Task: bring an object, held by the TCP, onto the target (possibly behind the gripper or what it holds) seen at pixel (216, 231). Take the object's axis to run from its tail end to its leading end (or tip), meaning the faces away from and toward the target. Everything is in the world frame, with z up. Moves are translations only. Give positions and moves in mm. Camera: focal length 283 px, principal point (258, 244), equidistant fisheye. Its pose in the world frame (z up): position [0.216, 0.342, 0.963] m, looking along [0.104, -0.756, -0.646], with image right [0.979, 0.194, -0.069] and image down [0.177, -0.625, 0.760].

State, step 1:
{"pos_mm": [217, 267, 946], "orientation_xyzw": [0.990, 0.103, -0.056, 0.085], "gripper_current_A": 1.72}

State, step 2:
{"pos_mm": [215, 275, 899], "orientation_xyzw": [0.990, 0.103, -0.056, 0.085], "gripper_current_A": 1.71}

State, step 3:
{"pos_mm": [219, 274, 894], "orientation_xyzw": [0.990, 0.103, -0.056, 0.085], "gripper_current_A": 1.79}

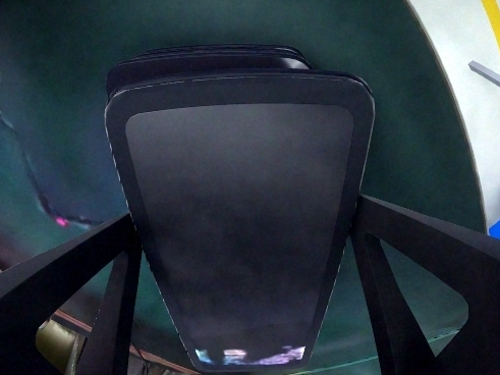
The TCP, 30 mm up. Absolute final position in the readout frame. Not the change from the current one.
[219, 274, 924]
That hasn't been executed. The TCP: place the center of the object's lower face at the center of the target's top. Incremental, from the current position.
[-18, -3, -28]
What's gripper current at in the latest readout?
1.79 A
